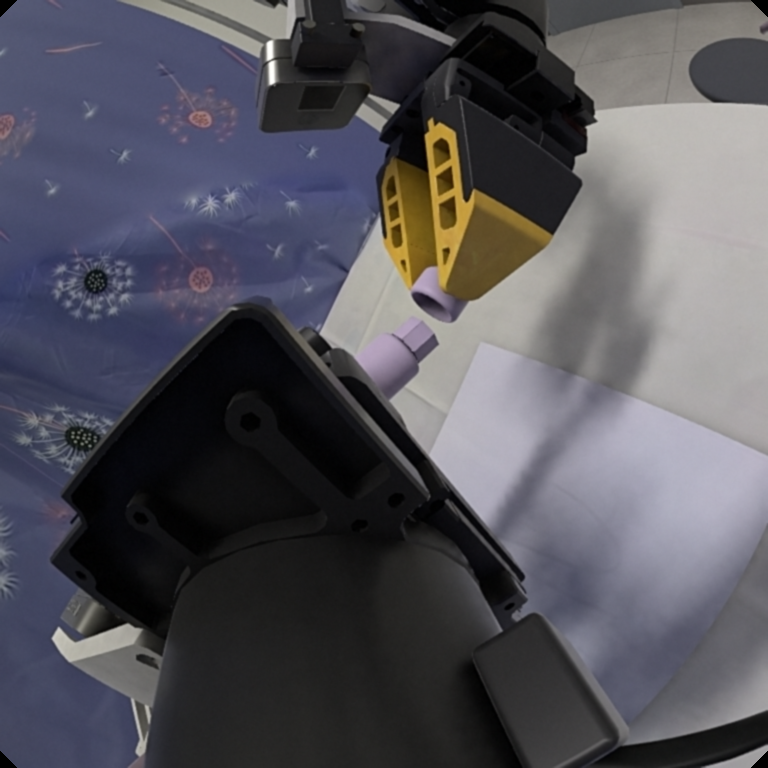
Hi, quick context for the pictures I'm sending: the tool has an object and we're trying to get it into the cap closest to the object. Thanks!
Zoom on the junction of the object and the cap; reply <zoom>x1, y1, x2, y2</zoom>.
<zoom>320, 260, 510, 450</zoom>
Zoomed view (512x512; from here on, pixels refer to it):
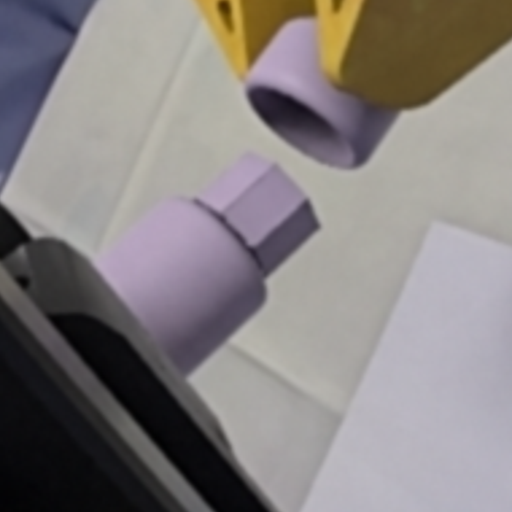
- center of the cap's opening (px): (300, 127)
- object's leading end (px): (280, 194)
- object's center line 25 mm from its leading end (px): (159, 303)
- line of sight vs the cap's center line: 71°
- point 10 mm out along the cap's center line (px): (262, 181)
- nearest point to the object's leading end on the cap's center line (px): (271, 168)
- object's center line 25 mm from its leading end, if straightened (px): (184, 328)
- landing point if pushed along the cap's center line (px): (307, 155)

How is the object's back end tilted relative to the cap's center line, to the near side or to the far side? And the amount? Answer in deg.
near side, 5°

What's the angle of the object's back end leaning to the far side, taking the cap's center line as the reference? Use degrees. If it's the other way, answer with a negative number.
-5

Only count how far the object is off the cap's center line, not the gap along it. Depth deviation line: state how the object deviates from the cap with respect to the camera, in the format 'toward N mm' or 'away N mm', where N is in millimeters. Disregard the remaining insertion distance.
away 8.8 mm

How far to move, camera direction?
8.8 mm toward the camera.

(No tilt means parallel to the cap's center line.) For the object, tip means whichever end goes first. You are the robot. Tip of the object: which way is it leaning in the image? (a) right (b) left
a

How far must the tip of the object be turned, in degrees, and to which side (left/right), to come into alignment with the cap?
12 degrees, left
